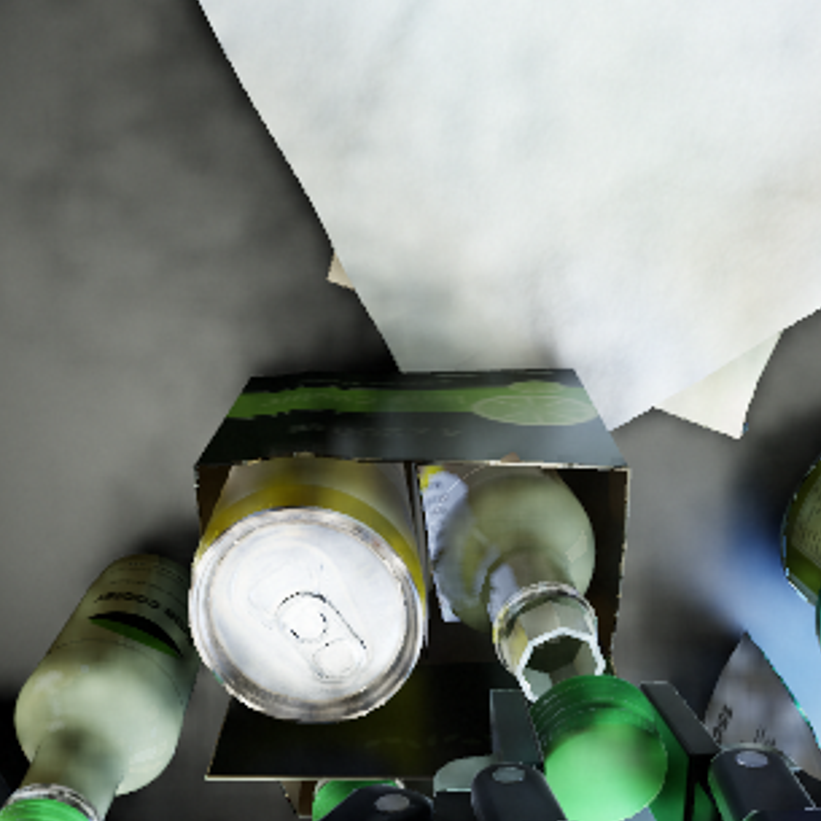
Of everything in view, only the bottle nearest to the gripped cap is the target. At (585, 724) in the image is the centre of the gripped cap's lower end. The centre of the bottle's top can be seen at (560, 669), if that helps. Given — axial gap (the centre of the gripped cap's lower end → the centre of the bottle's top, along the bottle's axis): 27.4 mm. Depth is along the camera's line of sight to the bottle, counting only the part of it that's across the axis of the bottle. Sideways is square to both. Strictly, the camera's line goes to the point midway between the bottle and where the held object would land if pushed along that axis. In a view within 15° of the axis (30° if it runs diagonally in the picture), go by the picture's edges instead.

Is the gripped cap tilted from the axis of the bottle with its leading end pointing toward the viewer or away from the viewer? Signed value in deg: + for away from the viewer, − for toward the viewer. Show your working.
If it were straight, the gripped cap would be seen about 35° from end-on
It's seen about 38° from end-on
Its rear end leans 38 - 35 = 3° away from the viewer, so its leading end points toward the viewer
=> -3
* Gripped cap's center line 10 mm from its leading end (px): (594, 755)
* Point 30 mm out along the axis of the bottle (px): (590, 741)
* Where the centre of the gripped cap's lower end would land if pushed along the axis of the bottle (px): (558, 660)
